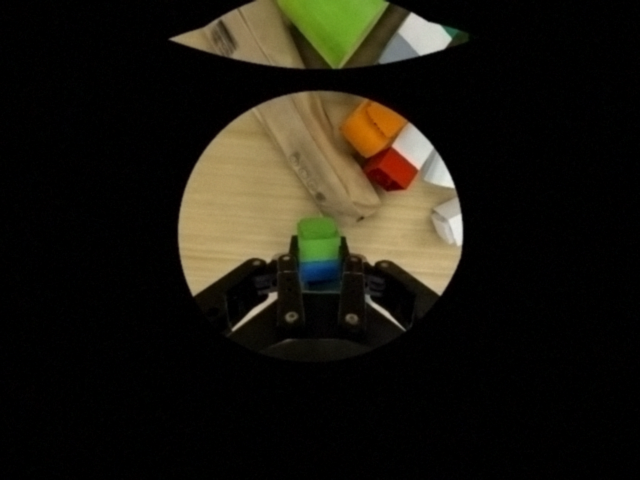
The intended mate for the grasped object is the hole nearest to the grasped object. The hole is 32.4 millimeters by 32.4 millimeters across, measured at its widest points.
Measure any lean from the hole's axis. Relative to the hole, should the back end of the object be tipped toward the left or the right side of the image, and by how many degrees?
Toward the left side, 11 degrees
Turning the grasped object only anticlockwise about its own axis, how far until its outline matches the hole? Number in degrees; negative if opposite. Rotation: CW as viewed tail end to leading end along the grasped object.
-6
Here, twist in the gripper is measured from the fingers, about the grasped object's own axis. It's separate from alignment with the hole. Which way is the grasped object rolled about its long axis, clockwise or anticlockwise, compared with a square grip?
anticlockwise
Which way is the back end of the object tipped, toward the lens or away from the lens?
Toward the lens
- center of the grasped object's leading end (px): (318, 268)
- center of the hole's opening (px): (321, 278)
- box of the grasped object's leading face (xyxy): [299, 257, 339, 282]
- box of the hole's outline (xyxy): [303, 265, 340, 293]
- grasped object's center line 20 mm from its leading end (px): (317, 249)
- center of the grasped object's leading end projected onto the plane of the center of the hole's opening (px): (320, 279)
